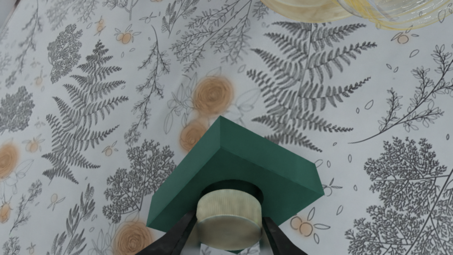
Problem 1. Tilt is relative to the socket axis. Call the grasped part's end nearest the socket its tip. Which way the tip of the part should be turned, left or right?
It should be turned to the left.
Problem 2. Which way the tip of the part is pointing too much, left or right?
It points too much to the right.
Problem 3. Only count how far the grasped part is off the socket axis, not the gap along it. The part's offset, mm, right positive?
-1.2 mm
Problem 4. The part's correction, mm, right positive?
1.2 mm
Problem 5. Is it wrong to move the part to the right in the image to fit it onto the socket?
No
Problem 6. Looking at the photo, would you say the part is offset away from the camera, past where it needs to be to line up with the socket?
Yes
